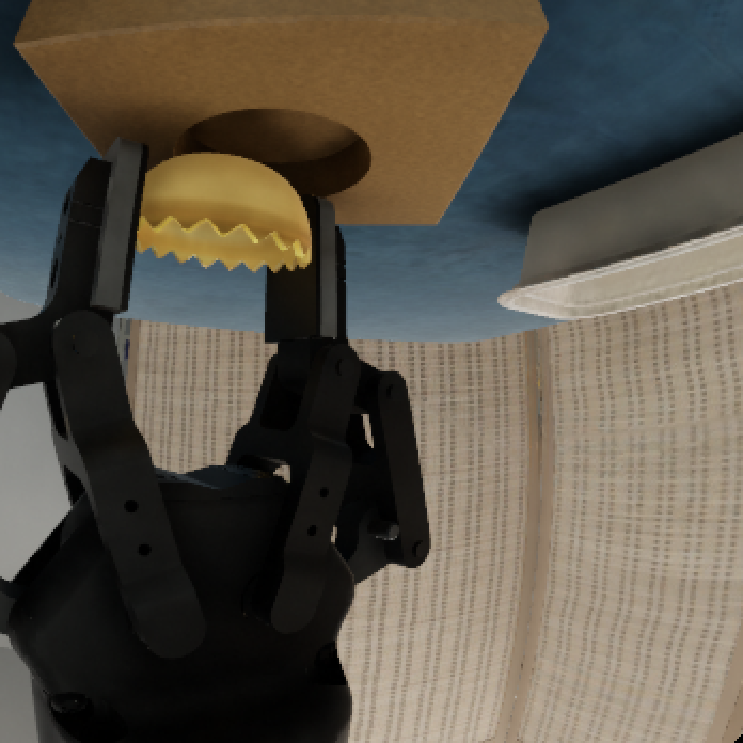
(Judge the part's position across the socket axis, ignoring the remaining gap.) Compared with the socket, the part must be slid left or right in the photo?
Right
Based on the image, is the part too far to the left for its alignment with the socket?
Yes
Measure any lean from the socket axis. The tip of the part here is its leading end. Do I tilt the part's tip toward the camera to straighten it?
No.
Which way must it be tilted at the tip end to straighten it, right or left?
left
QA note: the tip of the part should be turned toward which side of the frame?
Left
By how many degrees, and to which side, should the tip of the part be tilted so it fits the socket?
3.4° to the left
